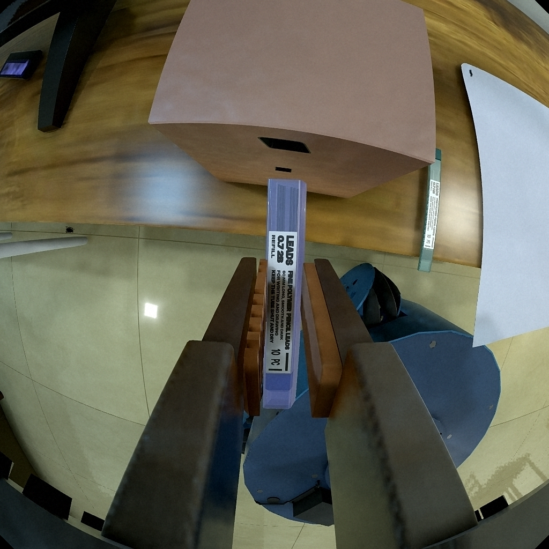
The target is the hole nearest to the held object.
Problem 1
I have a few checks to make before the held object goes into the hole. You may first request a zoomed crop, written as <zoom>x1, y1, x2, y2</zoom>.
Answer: <zoom>160, 110, 420, 370</zoom>
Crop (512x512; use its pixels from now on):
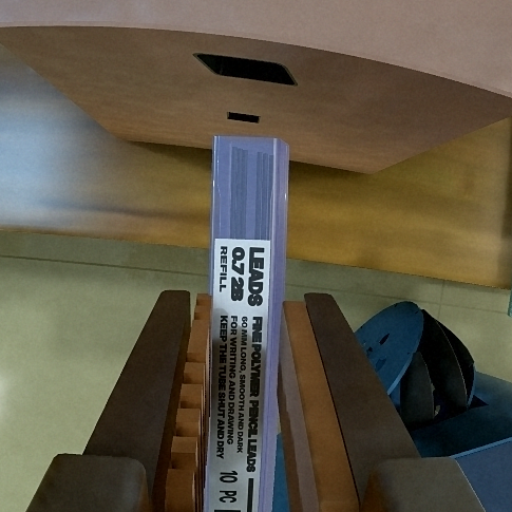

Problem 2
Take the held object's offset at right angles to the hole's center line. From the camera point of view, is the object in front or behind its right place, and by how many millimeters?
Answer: Behind, 2 mm

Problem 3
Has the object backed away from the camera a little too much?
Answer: Yes

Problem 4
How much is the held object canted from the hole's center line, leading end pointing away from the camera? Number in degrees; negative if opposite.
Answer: 0.6

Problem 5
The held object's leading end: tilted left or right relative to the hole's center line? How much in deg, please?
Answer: Left, 6.1°

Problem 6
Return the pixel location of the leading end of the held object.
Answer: (252,139)

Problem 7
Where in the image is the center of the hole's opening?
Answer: (248,69)

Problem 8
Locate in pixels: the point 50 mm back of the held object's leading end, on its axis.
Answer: (240,483)

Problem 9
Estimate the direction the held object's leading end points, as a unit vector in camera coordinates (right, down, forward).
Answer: [0.03, -0.99, -0.16]

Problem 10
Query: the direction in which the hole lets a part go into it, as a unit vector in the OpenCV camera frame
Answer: [0.13, -0.98, -0.17]

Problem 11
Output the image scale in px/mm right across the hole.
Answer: 7.4

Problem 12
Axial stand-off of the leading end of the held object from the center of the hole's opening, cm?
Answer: 0.9 cm

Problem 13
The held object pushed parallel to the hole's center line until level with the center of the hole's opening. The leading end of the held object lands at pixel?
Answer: (261,75)

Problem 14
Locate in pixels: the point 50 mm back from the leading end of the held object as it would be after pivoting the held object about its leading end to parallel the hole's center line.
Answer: (205,479)
